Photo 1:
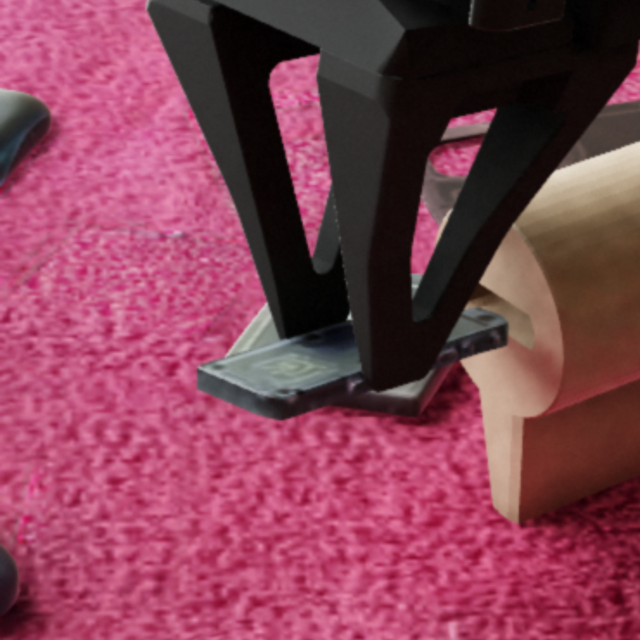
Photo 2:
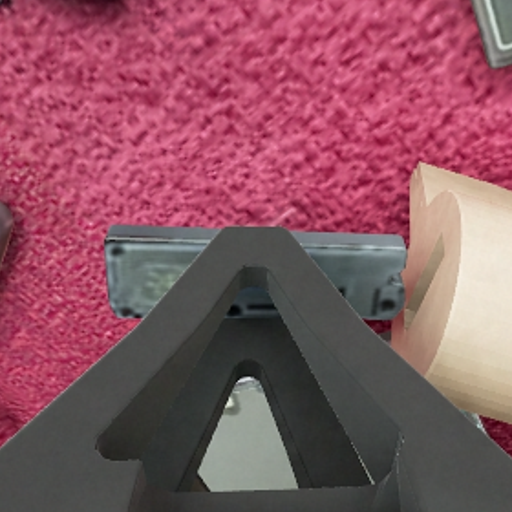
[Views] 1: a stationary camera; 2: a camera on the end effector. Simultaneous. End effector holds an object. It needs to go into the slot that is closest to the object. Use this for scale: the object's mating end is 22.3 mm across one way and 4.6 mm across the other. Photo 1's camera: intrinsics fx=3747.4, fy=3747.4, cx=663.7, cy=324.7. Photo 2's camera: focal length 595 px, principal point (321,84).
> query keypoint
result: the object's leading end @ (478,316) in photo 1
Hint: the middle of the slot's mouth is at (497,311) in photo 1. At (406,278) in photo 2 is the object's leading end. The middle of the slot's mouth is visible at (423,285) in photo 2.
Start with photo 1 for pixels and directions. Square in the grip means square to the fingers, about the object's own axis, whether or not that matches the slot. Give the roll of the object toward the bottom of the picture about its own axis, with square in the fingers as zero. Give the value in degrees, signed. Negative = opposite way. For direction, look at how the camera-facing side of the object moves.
-4
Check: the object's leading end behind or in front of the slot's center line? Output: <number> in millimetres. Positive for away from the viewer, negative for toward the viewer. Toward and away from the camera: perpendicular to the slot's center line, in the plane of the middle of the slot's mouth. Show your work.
Photo 1: leading end at (478,316), slot at (497,311)
Photo 2: leading end at (406,278), slot at (423,285)
Let g be the gap along the axis, d the offset away from photo 1's camera, and s the offset downward in photo 1
s ≈ -0.3 mm
In photo 1 it looks 3.8 mm out along the axis: 0.87 g + 0.5 d = 3.8
In photo 2 it looks -0.3 mm across the axis (down is positive): -0.99 d - 0.1 s = -0.3
Solving: g = 4.2 mm, d = 0.3 mm
So: 0.3
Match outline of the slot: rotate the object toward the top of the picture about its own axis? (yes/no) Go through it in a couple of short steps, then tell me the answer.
Across its leading end, its midline runs from (477,327) to (479,305)
Matched to the slot, that would run from (477,326) to (479,305)
So it's rolled about 2° toward the top of the picture
So: No
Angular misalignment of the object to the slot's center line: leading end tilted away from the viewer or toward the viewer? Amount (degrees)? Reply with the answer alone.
15° away
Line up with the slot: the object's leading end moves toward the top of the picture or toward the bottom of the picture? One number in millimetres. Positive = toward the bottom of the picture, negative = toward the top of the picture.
0.3
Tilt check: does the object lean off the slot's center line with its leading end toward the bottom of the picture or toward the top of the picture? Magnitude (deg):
1° down
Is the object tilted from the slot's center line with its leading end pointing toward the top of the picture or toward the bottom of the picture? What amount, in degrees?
1° down
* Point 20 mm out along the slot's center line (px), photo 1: (414,341)
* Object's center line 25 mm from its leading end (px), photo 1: (390,344)
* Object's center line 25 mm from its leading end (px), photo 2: (297,277)
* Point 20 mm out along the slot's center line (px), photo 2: (339,260)
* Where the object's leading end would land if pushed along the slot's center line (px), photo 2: (423,284)
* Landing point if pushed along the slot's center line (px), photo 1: (495,310)
